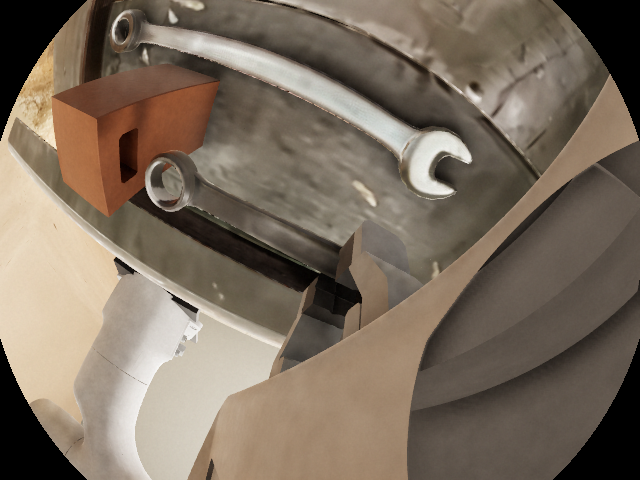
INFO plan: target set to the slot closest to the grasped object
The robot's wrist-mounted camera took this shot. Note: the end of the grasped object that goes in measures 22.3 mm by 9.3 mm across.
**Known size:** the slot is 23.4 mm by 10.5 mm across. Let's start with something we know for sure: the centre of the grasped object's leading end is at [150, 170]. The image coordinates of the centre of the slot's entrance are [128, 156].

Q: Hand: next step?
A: Twist the grasped object 15° counterclockwise, as seen from its back end. Then guide it straight in.
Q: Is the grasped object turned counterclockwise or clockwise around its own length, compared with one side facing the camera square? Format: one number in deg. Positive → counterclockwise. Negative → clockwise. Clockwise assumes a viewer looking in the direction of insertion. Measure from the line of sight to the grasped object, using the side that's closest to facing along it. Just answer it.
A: 30
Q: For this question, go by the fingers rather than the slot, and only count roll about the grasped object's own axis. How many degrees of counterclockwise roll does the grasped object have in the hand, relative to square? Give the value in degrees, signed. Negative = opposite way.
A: -13
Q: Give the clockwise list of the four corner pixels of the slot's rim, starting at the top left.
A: [118, 136], [138, 126], [137, 173], [121, 185]
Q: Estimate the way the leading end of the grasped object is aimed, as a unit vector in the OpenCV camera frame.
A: [-0.88, -0.44, -0.19]
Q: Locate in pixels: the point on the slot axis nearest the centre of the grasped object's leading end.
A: [150, 169]
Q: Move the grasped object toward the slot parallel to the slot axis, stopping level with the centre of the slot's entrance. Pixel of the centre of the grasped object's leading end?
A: [128, 157]
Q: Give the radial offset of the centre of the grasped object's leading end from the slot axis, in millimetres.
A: 0.5
